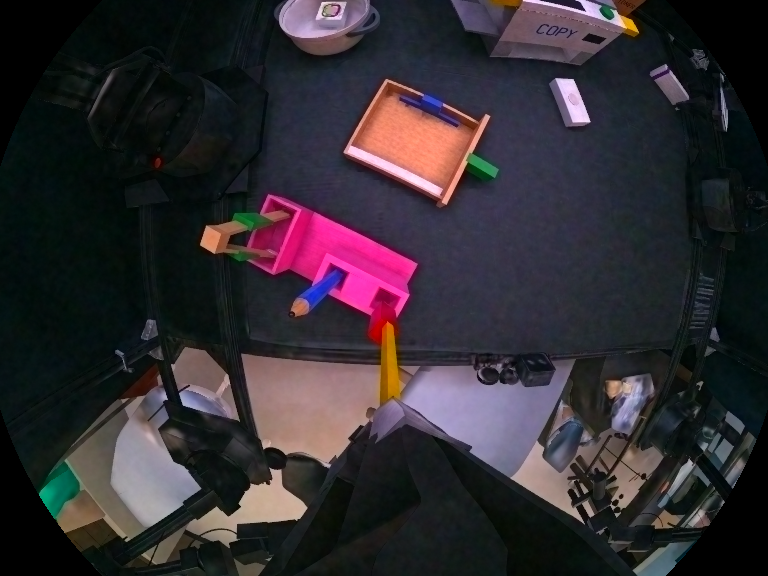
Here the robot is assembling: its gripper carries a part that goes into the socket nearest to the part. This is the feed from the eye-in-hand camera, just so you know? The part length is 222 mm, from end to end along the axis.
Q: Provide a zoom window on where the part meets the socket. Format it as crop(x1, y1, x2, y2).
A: crop(320, 250, 420, 350)
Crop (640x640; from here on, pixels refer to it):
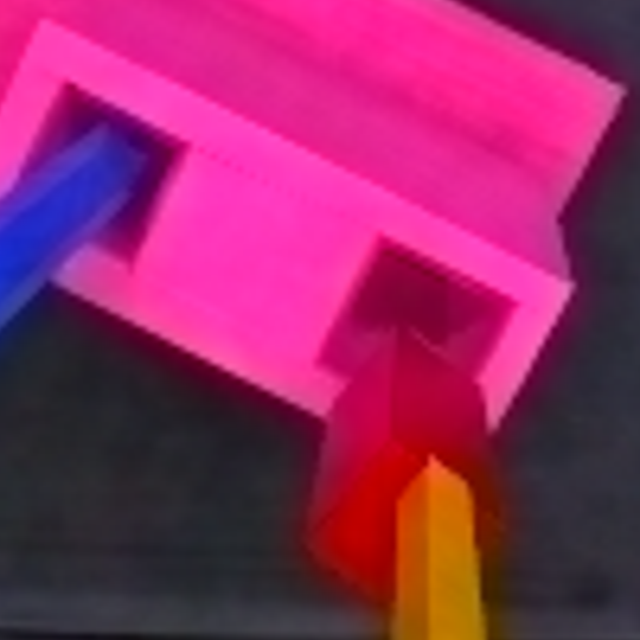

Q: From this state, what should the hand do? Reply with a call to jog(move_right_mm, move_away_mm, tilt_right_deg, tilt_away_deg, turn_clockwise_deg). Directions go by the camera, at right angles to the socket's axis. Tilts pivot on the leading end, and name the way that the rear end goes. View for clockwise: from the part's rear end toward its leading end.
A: jog(-0.2, -5.2, -1, 3, -11)

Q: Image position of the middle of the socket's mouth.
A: (412, 336)

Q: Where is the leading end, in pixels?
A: (406, 397)

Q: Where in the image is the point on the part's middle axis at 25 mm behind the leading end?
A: (405, 447)

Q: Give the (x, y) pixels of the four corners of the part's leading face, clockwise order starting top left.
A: (396, 321), (484, 388), (415, 472), (328, 406)

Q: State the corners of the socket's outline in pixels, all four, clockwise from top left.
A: (377, 234), (516, 304), (445, 435), (308, 367)

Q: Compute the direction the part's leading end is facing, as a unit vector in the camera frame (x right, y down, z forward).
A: [0.00, -0.15, 0.99]

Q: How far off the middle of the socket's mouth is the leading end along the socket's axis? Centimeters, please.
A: Hard to tell from this far: probably 0 to 2.5 cm. A closer look would settle it.

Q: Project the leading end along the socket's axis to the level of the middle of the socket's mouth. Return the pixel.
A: (409, 371)

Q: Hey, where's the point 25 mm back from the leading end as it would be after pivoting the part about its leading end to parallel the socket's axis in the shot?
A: (399, 457)

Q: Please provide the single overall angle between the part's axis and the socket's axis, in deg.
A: 4
